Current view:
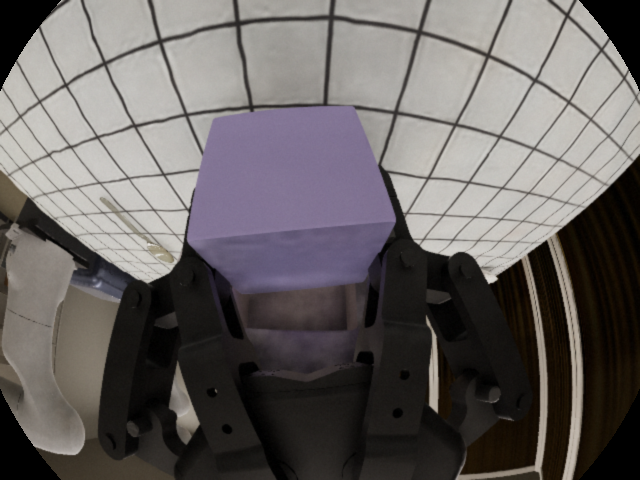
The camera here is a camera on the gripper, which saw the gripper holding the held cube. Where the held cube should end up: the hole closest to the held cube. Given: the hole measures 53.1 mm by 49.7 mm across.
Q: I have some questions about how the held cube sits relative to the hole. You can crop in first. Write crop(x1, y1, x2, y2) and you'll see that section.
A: crop(100, 60, 440, 400)
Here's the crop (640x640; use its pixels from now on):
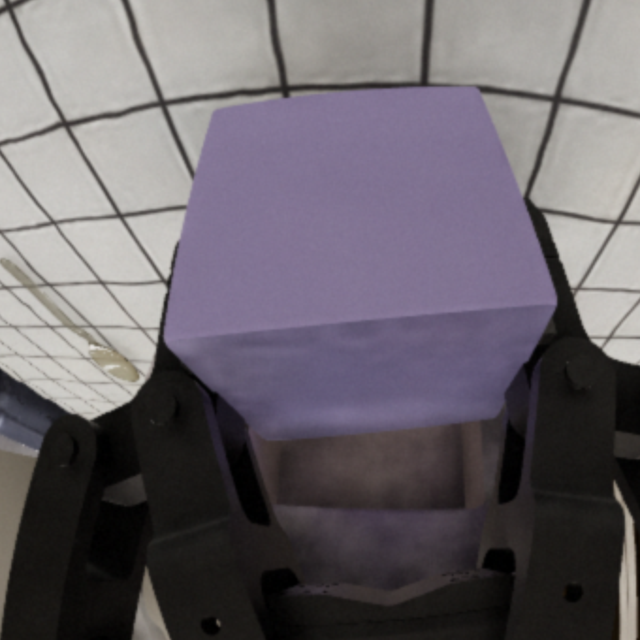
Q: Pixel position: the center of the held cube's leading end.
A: (371,336)
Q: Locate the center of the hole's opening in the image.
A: (363,399)
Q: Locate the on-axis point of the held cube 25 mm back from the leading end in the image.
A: (364,273)
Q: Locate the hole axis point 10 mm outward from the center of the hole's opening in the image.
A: (360,383)
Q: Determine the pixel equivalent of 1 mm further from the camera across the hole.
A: 4.1
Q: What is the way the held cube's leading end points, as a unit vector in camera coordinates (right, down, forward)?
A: [-0.03, 0.46, 0.89]
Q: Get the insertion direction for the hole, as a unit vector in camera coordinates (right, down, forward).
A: [-0.03, 0.45, 0.89]
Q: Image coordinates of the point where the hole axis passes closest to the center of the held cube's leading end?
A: (362,393)
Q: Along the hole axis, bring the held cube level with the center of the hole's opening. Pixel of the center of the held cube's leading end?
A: (372,344)
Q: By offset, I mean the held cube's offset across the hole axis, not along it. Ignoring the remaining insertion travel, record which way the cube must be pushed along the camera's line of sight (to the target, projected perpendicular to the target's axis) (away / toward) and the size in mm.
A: Toward, 13.7 mm
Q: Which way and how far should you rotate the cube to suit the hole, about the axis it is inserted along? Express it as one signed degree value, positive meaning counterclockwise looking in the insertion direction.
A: -7°
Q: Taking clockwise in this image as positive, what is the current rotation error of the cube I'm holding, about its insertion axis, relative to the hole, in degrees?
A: -7°
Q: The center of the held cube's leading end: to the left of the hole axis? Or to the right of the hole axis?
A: right
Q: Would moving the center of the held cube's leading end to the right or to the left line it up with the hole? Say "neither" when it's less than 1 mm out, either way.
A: left
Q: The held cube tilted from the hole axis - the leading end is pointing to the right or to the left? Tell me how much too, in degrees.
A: 0 deg
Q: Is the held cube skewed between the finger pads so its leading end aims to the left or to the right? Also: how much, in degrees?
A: 0 deg
